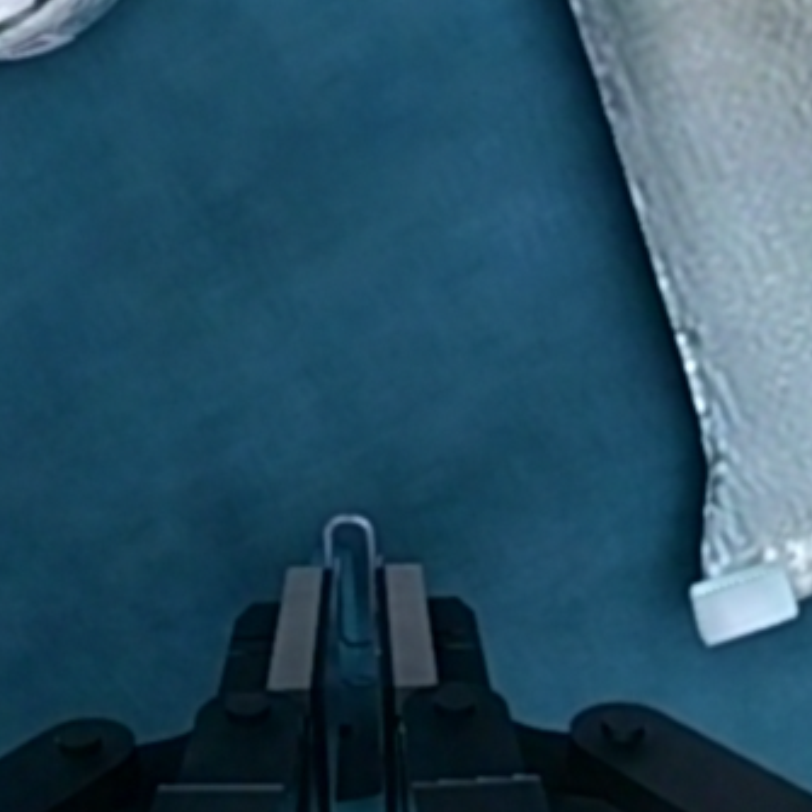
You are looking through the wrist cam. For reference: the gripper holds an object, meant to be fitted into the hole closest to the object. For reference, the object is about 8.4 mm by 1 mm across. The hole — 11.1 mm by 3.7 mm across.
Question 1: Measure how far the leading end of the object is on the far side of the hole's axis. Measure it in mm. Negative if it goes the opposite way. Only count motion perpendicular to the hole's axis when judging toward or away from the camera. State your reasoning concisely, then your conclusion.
Leading end at [360, 688], hole at [317, 730]
Gap along the axis ≈ 2.9 mm
Pushed straight in, it lands at [359, 704]
Its miss has a component of 26.9 px to the far side
Scale that way ≈ 3.45 px/mm
Offset = 26.9 / 3.45 = 7.8 mm
So: 7.8
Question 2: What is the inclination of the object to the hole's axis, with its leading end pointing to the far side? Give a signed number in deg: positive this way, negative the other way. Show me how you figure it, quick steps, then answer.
If it were straight, the object would be seen about 60° from end-on
It's seen about 60° from end-on
Its rear end leans 60 - 60 = 0°
So: 0
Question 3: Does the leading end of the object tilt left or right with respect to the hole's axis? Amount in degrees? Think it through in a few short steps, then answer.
Leading end at [360, 688]
20 mm back along its center line: [354, 569]
If it were straight, that would be at [364, 569]
The difference has a component of 10.0 px left
At about 6.86 px/mm, that's 10.0 / 6.86 = 1.5 mm
Its rear end leans asin(1.5 / 20) = 4° that way, so its leading end points right
So: 4° right
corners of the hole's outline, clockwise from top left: [281, 722], [355, 725], [354, 738], [279, 735]
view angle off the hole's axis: 58°
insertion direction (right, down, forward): [-0.02, 0.93, 0.38]
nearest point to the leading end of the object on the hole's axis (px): [317, 713]
